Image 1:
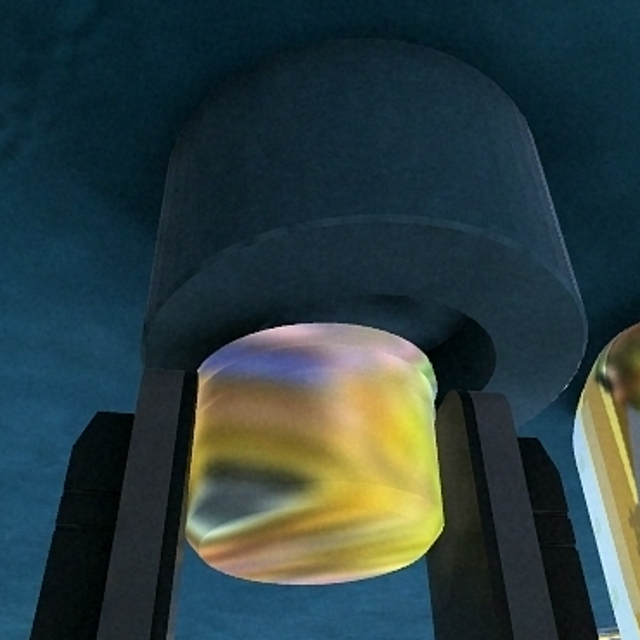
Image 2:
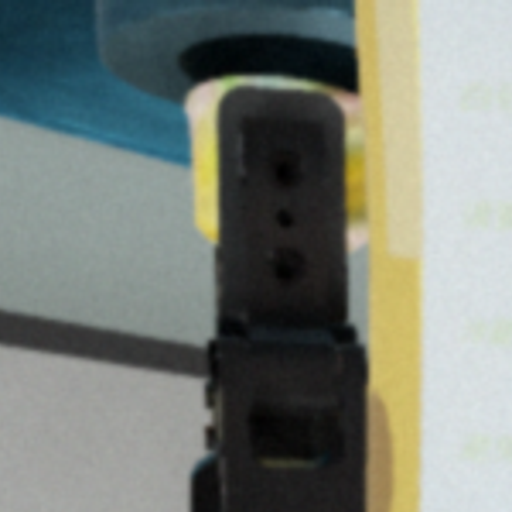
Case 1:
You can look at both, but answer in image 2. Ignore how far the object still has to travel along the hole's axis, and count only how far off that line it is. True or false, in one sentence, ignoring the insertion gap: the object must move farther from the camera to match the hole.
False, it must not move farther from the camera.
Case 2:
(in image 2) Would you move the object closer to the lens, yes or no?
Yes
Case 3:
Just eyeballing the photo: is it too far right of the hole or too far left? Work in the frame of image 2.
It's too far left.
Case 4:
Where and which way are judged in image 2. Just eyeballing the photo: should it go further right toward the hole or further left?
It should go further right.
